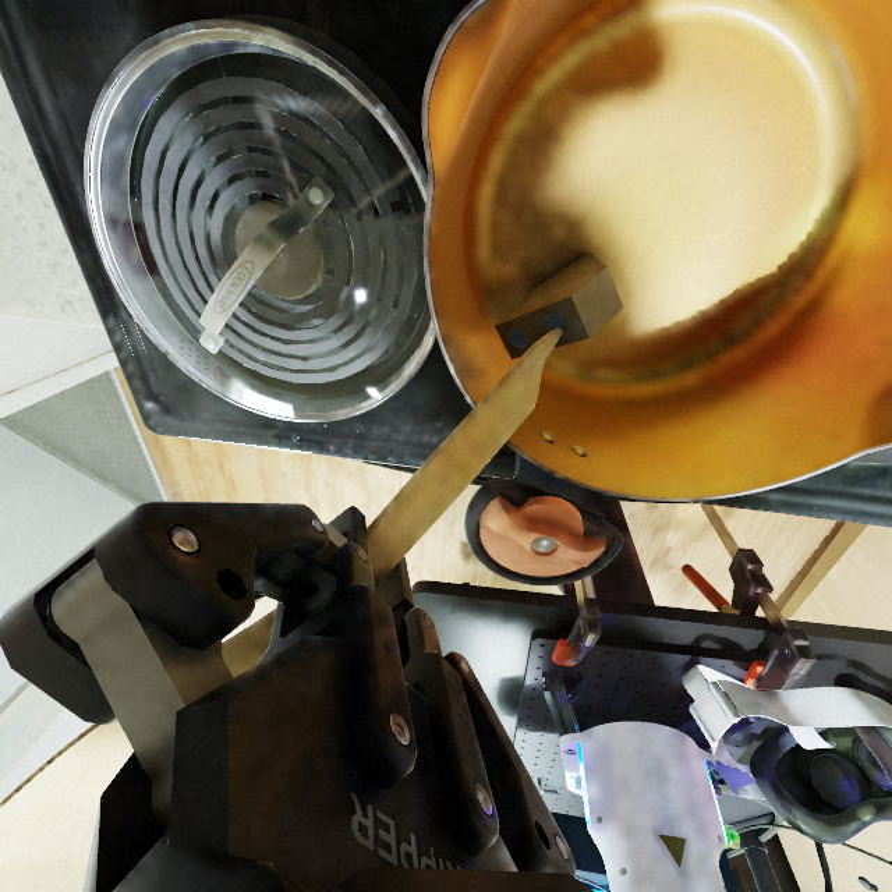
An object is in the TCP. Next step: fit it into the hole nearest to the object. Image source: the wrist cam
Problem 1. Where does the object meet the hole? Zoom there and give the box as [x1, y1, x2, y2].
[490, 250, 630, 390]
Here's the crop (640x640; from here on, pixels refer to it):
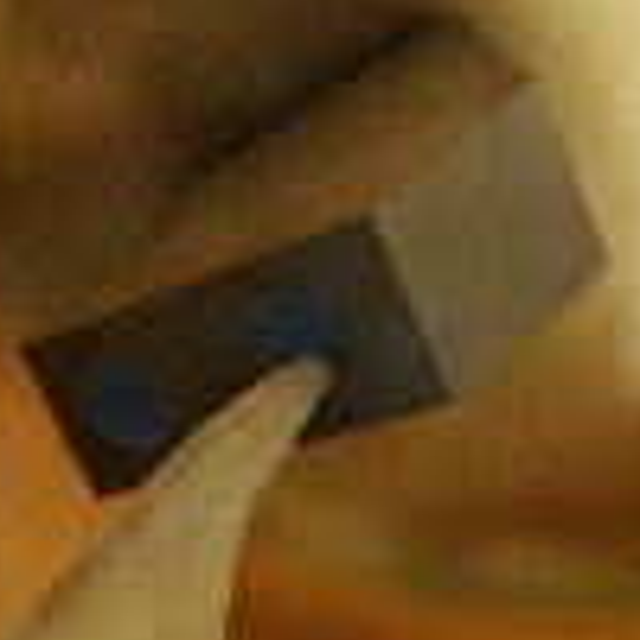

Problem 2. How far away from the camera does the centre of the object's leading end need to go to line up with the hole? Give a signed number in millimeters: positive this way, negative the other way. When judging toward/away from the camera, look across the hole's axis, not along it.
+4.3

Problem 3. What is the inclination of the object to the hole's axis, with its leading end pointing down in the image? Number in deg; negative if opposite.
-6

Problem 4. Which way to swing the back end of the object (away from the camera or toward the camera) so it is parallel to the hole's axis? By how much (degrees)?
toward, 3°

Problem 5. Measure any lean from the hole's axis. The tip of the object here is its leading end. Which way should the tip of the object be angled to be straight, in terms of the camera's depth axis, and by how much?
Away from the camera, 3°
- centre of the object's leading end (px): (312, 368)
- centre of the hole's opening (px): (299, 348)
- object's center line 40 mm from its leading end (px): (111, 584)
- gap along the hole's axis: 5.1 mm
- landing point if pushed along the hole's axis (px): (337, 347)
